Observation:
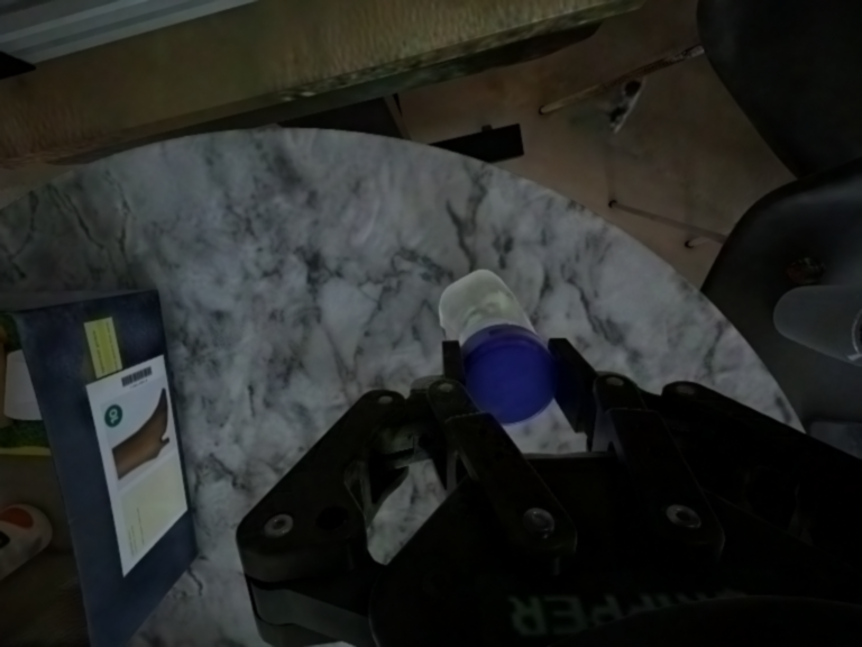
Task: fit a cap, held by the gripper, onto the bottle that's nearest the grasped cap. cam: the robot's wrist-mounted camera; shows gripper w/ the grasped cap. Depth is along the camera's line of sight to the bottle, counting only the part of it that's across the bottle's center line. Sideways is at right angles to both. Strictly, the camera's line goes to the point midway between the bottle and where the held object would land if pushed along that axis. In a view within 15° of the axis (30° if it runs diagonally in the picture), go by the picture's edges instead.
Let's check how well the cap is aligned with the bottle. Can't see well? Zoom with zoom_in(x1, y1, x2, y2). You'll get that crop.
zoom_in(410, 260, 590, 440)
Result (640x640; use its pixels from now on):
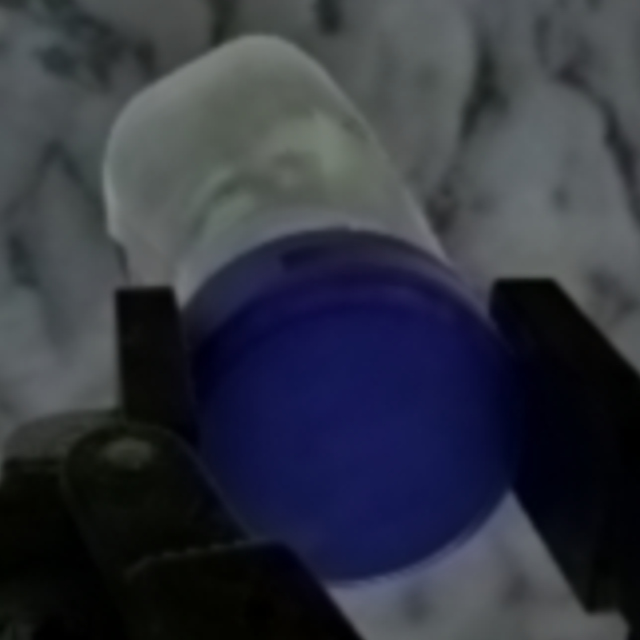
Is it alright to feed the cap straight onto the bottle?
No. Tilt the cap's back end 11° toward the viewer, pivoting on its leading end. Move the cap 5.6 mm away from the viewer. Then slide it straight on.
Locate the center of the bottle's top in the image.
(308,341)
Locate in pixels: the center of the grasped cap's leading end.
(324,376)
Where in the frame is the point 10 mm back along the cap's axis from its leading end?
(339,417)
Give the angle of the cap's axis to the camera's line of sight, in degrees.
29
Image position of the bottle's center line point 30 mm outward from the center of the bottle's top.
(332,407)
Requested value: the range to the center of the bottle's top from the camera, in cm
20.9 cm
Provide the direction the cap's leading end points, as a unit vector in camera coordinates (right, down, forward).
[-0.01, -0.37, 0.93]
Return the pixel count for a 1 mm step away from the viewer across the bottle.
6.7
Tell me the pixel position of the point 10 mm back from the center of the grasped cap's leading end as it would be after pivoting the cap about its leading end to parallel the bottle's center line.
(333,403)
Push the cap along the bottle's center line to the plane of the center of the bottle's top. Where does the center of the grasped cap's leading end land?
(297,305)
